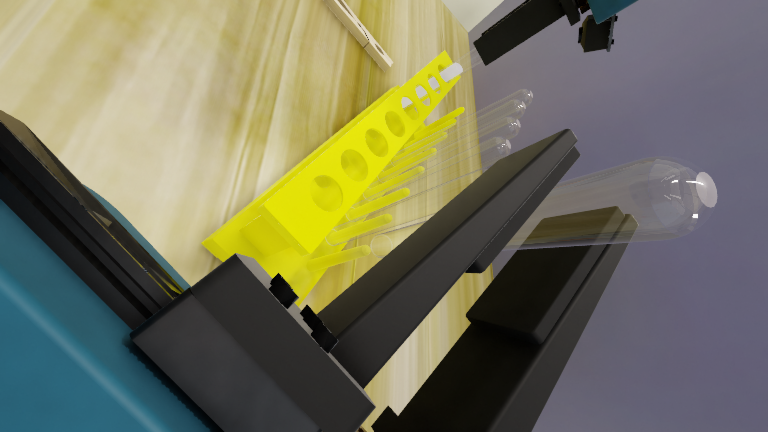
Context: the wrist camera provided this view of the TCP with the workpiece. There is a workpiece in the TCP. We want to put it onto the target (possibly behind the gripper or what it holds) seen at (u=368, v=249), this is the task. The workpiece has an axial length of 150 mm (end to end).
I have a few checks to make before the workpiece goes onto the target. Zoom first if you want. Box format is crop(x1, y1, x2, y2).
crop(340, 190, 440, 290)
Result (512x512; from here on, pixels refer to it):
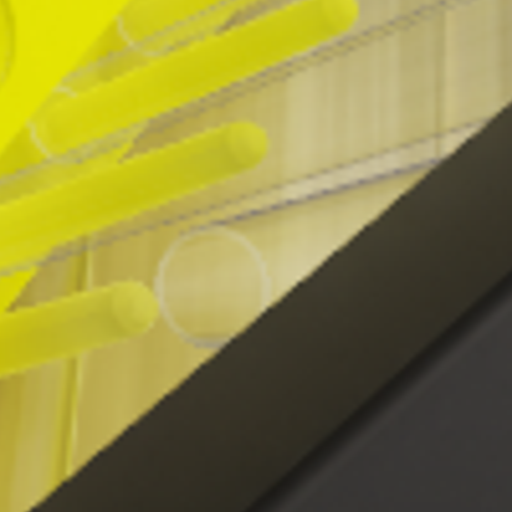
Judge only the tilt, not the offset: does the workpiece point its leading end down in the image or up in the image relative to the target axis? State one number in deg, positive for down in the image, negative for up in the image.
-2
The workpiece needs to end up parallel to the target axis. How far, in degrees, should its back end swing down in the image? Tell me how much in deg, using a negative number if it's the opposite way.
-2
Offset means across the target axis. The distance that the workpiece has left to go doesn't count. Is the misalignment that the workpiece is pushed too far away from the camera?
Yes
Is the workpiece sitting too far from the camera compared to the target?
Yes
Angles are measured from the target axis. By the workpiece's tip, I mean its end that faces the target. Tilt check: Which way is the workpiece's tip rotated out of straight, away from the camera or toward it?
The tip is rotated 24° away from the camera.
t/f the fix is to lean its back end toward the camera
false
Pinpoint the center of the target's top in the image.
(148, 303)
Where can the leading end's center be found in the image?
(213, 286)
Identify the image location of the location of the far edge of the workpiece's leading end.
(268, 271)
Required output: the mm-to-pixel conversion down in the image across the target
8.4
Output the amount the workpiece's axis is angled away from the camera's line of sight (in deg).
20
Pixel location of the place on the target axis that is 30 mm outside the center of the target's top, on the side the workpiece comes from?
(328, 250)
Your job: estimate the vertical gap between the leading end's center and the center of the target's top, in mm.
4.4
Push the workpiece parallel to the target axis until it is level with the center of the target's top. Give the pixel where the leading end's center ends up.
(189, 293)
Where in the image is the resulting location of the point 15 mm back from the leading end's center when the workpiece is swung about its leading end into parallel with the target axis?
(300, 261)
